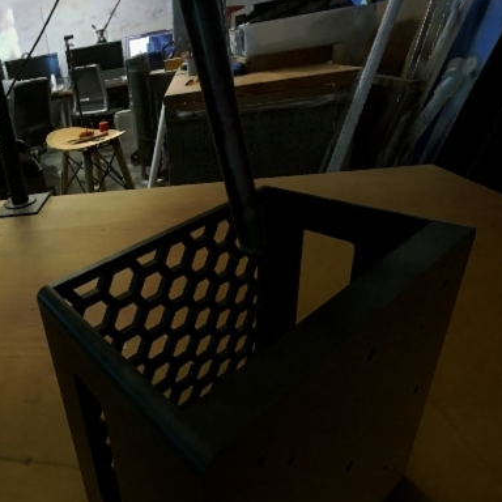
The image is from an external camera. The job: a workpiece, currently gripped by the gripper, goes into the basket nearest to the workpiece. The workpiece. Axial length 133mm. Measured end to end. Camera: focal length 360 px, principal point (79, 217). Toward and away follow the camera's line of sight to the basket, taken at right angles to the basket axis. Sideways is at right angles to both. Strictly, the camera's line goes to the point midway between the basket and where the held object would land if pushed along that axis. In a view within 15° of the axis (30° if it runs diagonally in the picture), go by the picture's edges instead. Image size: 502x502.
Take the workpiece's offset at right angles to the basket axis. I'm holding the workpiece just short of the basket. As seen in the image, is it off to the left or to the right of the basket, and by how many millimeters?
To the right, 3.9 mm
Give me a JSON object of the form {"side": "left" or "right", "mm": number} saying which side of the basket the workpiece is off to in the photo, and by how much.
{"side": "right", "mm": 3.9}
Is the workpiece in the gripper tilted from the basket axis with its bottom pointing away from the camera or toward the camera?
Away
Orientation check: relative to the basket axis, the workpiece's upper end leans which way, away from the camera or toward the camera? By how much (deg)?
Toward, 10°
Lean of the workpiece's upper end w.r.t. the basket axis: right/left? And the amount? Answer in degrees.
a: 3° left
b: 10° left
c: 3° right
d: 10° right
b
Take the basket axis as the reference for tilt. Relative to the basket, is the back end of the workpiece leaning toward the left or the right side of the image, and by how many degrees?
Toward the left side, 10 degrees
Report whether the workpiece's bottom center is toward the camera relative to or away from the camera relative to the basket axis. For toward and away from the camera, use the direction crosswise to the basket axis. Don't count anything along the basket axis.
Away
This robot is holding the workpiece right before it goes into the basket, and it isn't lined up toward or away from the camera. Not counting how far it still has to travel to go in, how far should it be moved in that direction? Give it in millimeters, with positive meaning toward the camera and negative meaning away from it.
+1.8 mm
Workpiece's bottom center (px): (253, 247)
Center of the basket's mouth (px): (241, 254)
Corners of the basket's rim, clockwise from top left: (51, 288), (266, 187), (433, 221), (181, 413)
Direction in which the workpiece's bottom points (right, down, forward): [0.38, 0.81, 0.44]
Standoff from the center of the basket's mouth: 2.4 mm
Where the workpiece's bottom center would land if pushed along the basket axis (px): (253, 253)
